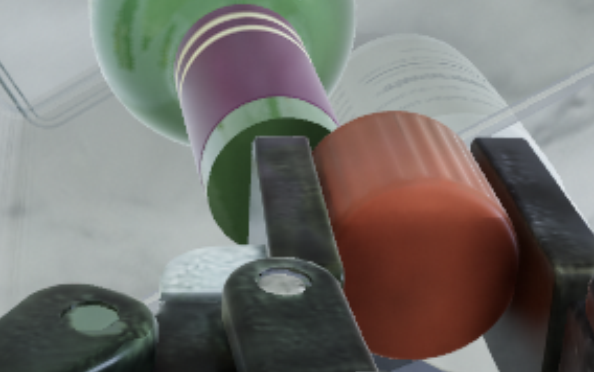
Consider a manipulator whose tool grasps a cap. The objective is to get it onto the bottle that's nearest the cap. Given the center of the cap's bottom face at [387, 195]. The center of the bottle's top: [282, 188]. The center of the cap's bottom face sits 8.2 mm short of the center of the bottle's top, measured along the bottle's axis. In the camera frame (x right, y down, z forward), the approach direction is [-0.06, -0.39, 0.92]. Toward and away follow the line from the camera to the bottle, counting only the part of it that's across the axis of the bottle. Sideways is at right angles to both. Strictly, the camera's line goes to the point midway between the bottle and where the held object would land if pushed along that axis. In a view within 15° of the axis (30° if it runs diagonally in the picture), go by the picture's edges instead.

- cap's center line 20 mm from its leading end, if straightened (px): [425, 270]
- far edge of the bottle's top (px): [309, 249]
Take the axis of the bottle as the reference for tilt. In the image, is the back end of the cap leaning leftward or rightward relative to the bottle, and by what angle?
Leftward, 2.6°
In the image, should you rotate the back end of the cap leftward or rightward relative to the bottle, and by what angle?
Rightward, 2.6°
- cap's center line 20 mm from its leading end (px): [416, 269]
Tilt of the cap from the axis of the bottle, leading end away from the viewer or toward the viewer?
away
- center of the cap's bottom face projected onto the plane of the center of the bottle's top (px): [373, 169]
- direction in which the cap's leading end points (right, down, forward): [-0.01, -0.39, 0.92]
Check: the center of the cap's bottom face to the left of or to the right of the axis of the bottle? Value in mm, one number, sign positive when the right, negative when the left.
12.3
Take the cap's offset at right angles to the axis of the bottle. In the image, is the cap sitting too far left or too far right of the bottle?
Right
